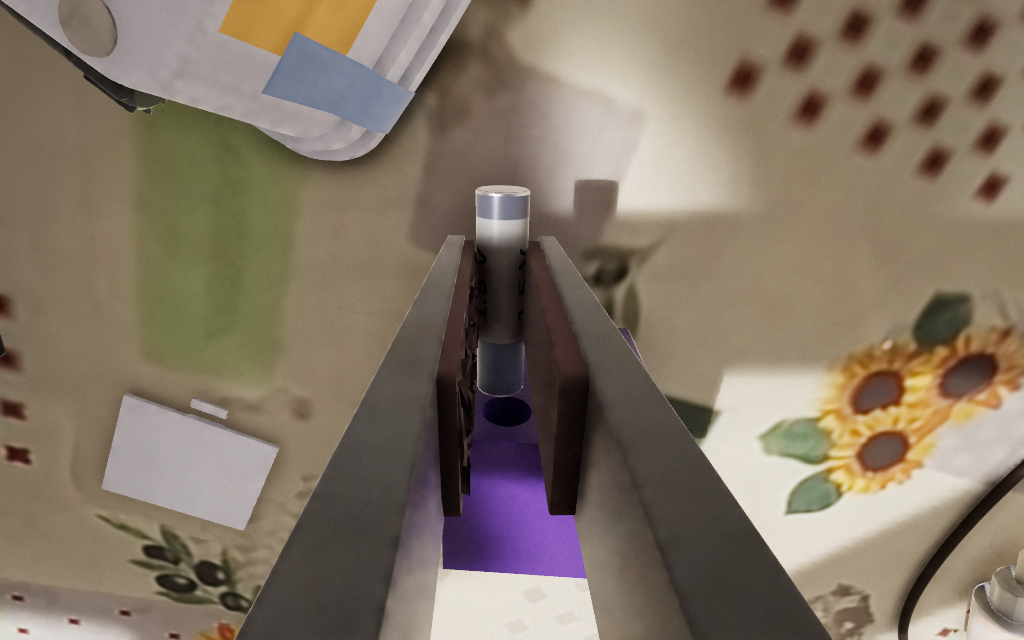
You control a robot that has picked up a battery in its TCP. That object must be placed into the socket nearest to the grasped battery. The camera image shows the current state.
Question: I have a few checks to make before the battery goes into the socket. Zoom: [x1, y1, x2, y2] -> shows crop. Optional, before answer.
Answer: [380, 220, 660, 500]
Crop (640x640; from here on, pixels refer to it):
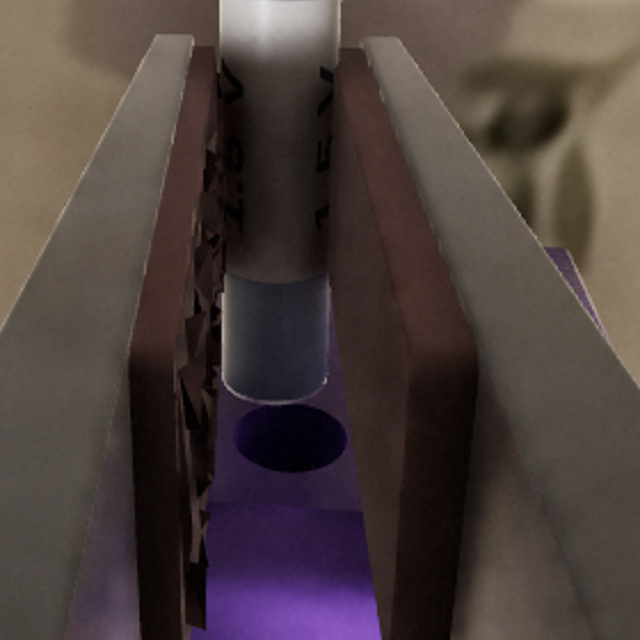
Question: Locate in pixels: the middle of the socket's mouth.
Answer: [290, 436]
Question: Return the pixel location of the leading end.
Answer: [274, 389]
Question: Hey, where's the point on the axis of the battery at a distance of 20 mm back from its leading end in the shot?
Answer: [277, 201]
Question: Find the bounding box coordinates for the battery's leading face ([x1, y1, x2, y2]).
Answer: [222, 362, 326, 418]
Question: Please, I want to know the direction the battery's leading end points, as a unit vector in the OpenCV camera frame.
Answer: [-0.02, 0.92, 0.40]
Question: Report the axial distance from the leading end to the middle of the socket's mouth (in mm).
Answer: 2.4
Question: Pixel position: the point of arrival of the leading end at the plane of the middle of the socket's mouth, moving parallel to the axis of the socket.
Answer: [273, 409]
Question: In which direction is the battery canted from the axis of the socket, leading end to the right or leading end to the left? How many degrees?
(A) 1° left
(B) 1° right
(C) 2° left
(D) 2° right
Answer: D
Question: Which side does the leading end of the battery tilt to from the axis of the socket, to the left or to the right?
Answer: Right
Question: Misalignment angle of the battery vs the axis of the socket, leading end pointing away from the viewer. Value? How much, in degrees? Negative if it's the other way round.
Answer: -2
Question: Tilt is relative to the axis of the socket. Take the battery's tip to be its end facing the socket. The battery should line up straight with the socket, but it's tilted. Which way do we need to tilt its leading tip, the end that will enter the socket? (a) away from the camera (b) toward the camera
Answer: a
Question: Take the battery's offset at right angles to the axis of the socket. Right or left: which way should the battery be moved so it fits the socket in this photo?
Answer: right
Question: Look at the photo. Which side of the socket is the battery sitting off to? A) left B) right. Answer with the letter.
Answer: A
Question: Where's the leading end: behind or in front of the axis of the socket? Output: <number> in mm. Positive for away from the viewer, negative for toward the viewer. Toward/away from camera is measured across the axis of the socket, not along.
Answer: 4.3
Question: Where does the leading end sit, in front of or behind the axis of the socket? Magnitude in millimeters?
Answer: 4.3 mm behind
